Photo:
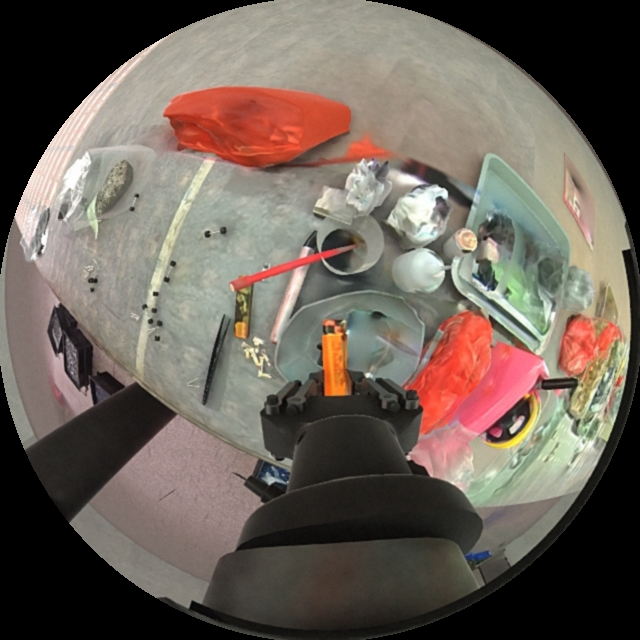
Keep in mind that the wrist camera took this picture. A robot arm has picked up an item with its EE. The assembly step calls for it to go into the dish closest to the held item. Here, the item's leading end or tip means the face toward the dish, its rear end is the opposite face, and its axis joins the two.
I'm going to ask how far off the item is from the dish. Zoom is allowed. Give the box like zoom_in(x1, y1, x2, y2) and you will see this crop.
zoom_in(120, 170, 470, 520)
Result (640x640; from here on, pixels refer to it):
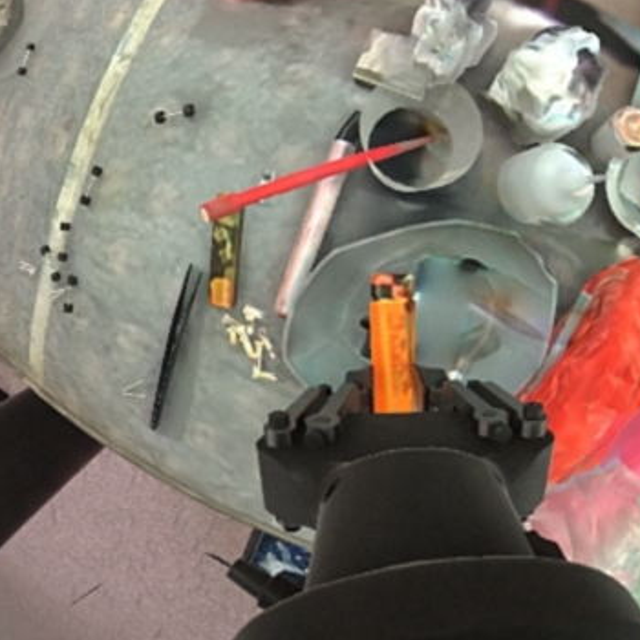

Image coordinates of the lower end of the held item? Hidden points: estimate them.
(392, 344)

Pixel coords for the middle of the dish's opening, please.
(424, 331)

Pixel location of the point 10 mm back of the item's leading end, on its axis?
(393, 350)

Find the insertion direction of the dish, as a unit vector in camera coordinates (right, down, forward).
[0.02, -0.15, 0.99]

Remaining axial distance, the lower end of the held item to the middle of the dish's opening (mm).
Hard to tell at this size: probably 0 to 21 mm. A closer look would settle it.

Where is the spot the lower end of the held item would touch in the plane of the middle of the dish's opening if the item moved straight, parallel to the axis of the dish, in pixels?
(391, 339)

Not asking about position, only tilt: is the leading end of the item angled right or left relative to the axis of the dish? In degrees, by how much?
0°

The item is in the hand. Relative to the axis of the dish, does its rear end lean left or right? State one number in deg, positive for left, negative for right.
0
